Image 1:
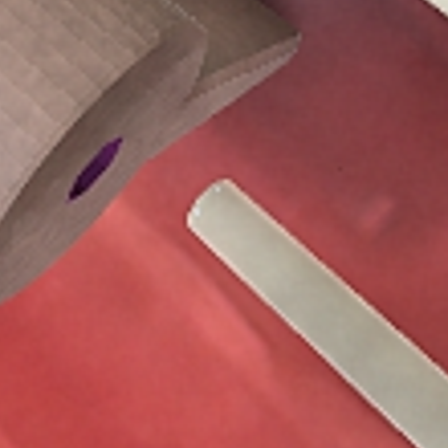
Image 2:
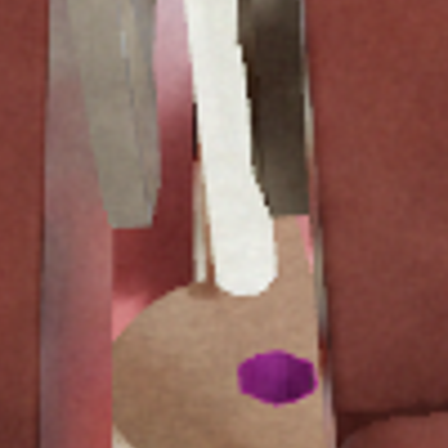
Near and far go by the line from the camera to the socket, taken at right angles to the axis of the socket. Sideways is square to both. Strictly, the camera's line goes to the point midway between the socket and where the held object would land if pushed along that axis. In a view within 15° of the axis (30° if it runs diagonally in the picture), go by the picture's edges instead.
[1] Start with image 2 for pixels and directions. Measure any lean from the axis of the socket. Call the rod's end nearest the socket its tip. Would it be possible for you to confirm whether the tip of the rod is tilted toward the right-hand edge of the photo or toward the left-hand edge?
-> It is tilted toward the right-hand edge.
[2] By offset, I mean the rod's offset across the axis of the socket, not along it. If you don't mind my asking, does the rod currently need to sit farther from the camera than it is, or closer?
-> closer
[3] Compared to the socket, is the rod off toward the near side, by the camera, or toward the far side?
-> Toward the far side, 3.4 mm.
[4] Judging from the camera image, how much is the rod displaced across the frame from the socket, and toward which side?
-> 2.8 mm toward the left
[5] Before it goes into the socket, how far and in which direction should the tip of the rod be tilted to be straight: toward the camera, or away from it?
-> 15° toward the camera
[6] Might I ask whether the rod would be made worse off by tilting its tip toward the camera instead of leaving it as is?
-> No
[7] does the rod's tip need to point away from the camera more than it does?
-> no
